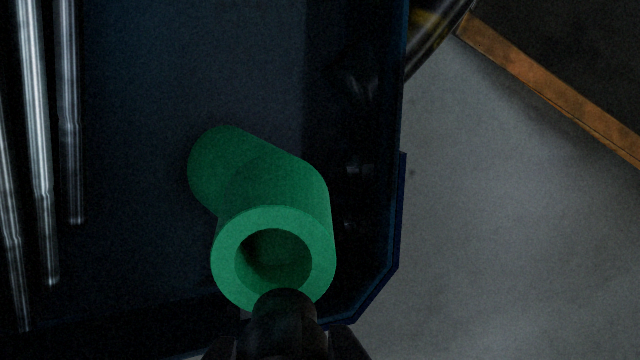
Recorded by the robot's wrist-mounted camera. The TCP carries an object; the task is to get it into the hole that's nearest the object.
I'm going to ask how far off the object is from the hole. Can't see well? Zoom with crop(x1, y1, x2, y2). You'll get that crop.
crop(190, 130, 420, 360)
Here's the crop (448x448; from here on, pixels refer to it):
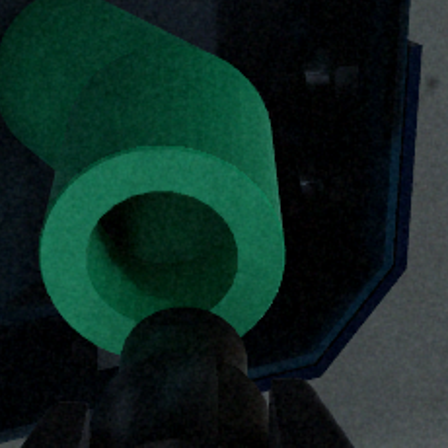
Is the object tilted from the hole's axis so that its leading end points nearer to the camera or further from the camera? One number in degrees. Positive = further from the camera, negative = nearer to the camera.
0.8
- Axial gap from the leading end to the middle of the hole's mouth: 24 mm
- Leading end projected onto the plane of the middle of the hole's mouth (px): [187, 242]
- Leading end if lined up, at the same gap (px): [154, 378]
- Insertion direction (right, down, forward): [-0.03, -0.38, 0.92]
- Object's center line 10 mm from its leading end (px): [181, 417]
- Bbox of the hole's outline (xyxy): [85, 191, 238, 324]
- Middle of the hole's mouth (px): [162, 259]
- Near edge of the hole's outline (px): [165, 190]
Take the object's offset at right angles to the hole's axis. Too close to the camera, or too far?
Too close.
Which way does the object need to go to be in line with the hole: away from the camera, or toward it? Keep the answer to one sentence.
It needs to go away from the camera.
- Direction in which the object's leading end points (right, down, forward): [-0.03, -0.37, 0.93]
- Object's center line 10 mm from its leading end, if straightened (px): [182, 419]
